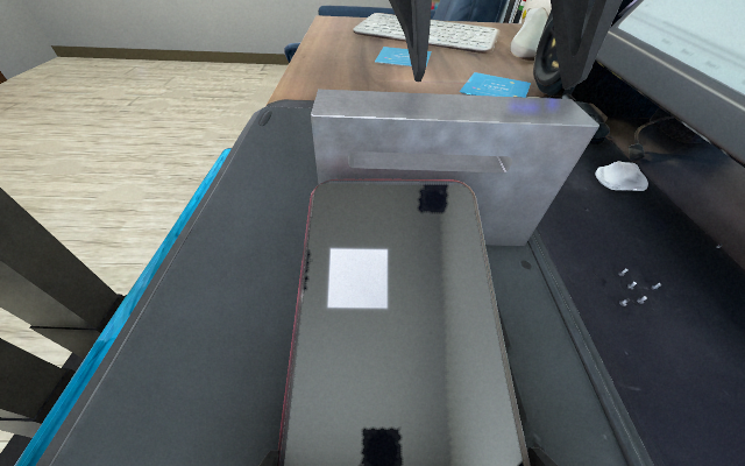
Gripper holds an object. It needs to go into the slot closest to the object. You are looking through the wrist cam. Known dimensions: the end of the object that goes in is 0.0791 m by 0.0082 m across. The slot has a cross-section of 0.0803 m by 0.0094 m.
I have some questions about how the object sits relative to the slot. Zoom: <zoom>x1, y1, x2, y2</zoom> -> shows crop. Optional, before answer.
<zoom>220, 26, 660, 466</zoom>
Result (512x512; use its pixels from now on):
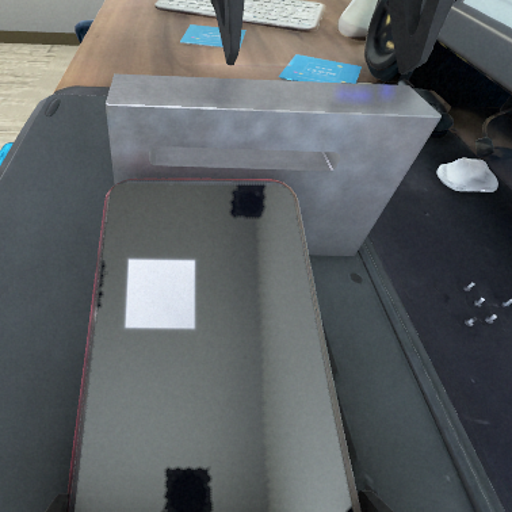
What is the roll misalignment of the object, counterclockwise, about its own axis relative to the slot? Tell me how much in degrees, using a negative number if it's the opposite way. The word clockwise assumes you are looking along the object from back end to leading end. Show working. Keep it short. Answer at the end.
Across its leading end, its midline runs from [121, 181] to [278, 181]
Matched to the slot, that would run from [121, 180] to [277, 182]
So it's rolled about 1° counterclockwise
Final answer: 1
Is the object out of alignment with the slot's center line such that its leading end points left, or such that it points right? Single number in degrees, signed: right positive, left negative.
2
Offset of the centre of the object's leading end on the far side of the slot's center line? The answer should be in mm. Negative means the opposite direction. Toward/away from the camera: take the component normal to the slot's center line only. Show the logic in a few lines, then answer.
Leading end at [200, 181], slot at [244, 159]
Gap along the axis ≈ 5.8 mm
Pushed straight in, it lands at [199, 173]
Its miss has a component of 5.8 px away from the camera
Scale that way ≈ 1.94 px/mm
Offset = 5.8 / 1.94 = 3.0 mm
Final answer: 3.0
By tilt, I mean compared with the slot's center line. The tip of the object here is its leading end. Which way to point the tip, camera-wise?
Away from the camera.
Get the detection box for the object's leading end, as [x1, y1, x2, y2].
[121, 175, 279, 187]
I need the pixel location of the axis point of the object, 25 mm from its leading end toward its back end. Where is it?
[204, 232]
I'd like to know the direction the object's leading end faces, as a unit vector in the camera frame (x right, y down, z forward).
[-0.02, -0.88, 0.47]
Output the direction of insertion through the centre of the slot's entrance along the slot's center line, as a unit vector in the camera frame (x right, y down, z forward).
[0.00, -0.73, 0.69]
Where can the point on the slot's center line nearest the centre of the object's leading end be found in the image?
[246, 167]
